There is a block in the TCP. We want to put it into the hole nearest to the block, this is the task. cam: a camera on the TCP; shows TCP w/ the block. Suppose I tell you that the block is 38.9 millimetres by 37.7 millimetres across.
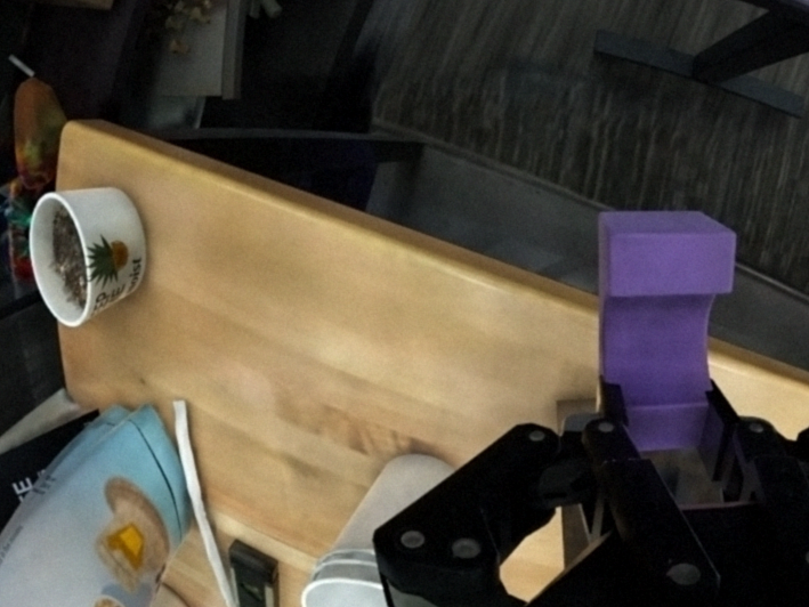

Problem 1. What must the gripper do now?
Twist the block 2.0° counterclockwise, as seen from its tail end. Shift the block 1.1 mm left and 14.1 mm towards the camera. Then slide it straight in.
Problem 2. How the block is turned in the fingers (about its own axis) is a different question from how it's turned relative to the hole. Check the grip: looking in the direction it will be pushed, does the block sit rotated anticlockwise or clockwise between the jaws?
It sits rotated anticlockwise between the jaws.
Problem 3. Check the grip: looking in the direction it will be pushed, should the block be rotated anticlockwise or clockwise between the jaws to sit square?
It should be rotated clockwise between the jaws.
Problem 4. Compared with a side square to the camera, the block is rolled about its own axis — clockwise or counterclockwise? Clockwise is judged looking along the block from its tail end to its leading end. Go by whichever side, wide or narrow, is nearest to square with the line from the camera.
Counterclockwise
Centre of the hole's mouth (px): [642, 502]
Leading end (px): [651, 419]
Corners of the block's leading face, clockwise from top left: [598, 395], [687, 390], [712, 446], [605, 454]
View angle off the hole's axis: 46.9°
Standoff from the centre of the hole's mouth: 30.1 mm
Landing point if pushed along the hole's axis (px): [647, 479]
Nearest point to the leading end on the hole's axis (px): [647, 441]
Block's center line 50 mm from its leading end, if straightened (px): [655, 293]
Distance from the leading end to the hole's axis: 14.2 mm
